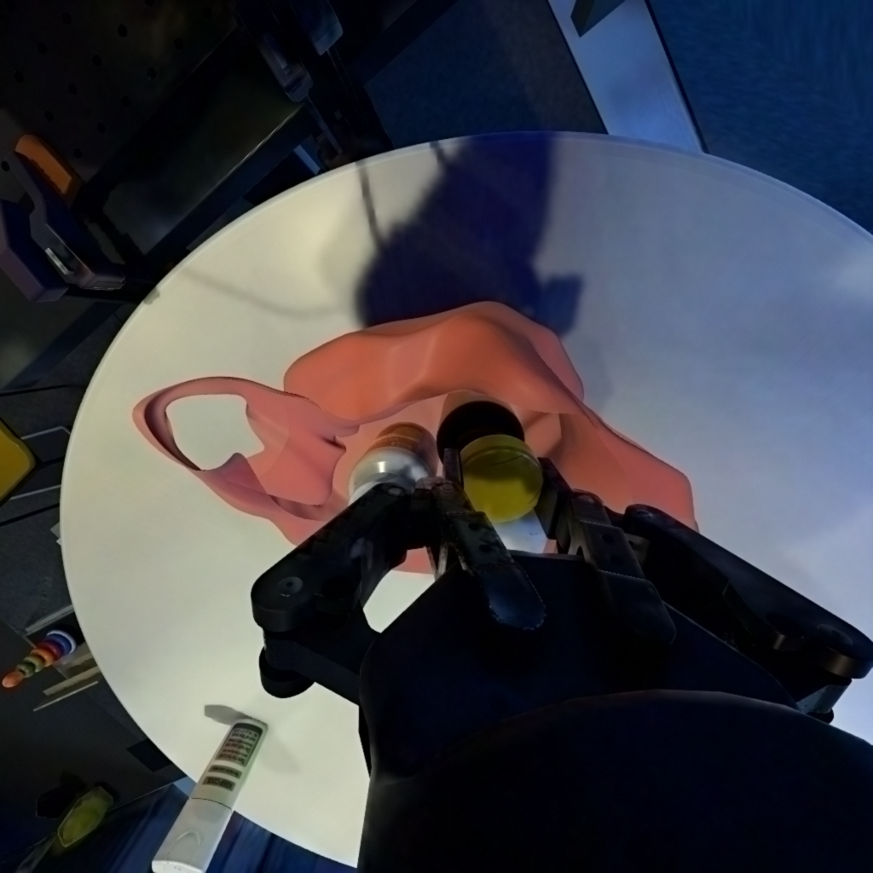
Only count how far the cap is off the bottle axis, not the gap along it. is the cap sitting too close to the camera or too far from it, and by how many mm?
too far from the camera, 4 mm
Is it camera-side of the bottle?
No.
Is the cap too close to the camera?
No.
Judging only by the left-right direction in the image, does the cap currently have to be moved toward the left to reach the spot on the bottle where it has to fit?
Yes
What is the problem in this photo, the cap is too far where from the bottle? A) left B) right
B
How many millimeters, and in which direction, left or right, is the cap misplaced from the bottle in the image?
5 mm, right
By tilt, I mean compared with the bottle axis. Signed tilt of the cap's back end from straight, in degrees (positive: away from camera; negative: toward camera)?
+11°
